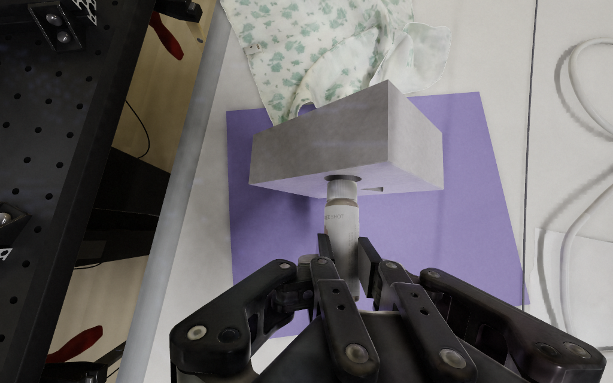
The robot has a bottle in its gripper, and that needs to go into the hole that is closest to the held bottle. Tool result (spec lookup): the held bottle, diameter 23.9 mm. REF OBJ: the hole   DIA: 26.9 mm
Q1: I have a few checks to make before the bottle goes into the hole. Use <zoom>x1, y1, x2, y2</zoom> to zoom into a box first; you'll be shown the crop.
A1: <zoom>280, 140, 450, 310</zoom>
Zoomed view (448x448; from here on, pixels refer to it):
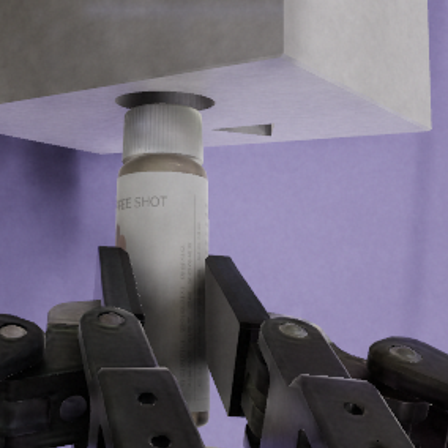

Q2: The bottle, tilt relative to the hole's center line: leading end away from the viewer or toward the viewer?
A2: Away

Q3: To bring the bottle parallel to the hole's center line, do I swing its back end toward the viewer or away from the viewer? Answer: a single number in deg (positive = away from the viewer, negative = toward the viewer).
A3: 7

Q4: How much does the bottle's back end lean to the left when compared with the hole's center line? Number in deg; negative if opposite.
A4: -1

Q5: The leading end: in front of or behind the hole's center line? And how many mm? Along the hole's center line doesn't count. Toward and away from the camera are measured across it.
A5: Behind, 2.7 mm

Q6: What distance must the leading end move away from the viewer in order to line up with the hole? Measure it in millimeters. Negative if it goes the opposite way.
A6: -2.7

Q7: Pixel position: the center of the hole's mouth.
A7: (164, 102)

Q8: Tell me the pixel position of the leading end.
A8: (162, 114)

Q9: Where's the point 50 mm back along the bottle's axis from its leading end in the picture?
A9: (160, 303)

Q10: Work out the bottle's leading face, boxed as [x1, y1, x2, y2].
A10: [124, 101, 201, 125]

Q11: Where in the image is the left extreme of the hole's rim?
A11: (114, 101)

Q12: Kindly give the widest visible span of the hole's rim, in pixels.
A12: 101 px

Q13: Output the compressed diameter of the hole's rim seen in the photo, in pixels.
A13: 22 px

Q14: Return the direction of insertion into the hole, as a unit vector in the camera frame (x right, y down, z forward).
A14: [0.06, -0.99, 0.16]

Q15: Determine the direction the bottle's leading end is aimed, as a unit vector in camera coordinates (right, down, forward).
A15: [0.05, -0.96, 0.28]

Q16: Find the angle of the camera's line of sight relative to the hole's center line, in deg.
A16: 78°

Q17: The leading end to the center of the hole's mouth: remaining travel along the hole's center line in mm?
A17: 2.7 mm

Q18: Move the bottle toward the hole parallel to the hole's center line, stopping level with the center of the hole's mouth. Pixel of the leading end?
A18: (163, 104)
